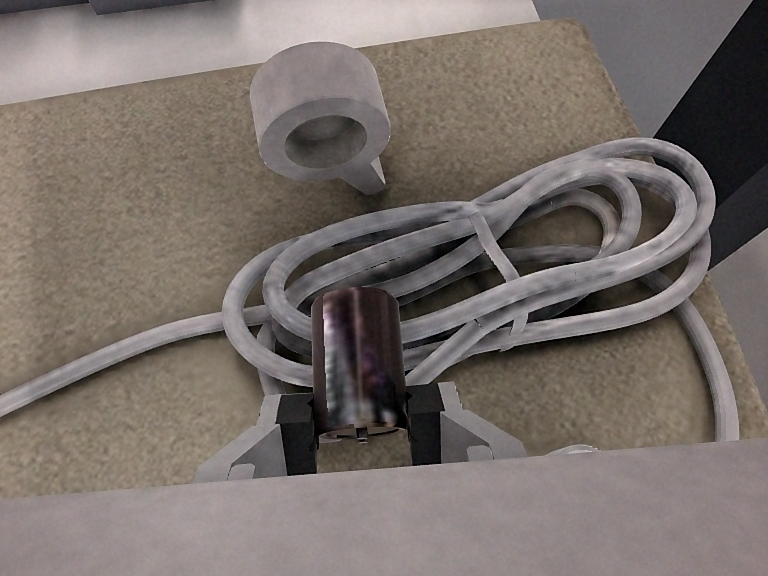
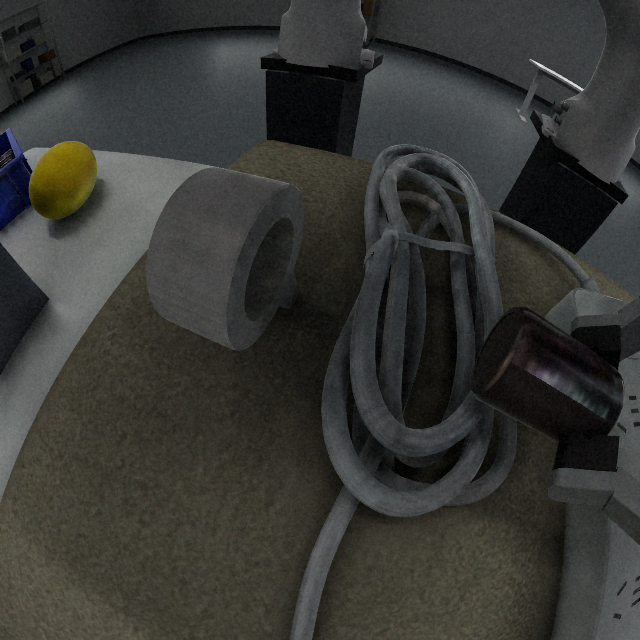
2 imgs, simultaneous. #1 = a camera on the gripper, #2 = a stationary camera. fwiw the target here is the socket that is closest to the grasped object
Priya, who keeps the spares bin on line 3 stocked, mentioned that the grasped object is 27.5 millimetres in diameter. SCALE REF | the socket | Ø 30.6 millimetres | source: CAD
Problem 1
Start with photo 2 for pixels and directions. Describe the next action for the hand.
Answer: Swing the grasped object's rear end 7 degrees toward the top of the picture and 5 degrees away from the viewer, pivoting on its leading end. Move the grasped object 1 mm toward the bottom of the picture and 5 mm away from the viewer. Then push it straight in.
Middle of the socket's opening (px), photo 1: [326, 143]
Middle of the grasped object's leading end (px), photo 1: [354, 301]
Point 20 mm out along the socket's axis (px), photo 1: [336, 189]
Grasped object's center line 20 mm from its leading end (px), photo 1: [358, 363]
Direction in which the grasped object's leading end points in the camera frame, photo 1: [-0.07, -0.93, 0.37]
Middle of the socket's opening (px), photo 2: [271, 270]
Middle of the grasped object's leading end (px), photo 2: [495, 349]
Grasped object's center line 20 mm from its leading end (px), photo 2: [549, 381]
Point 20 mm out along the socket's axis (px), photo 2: [338, 294]
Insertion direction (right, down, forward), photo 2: [-0.93, -0.35, 0.12]
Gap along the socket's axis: 64 mm
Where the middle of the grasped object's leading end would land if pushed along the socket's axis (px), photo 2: [266, 264]
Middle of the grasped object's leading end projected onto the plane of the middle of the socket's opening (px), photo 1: [318, 135]
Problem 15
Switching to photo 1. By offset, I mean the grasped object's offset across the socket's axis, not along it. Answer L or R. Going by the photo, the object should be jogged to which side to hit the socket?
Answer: R
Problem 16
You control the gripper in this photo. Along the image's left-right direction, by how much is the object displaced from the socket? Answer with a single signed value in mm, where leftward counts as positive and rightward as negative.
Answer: +2 mm
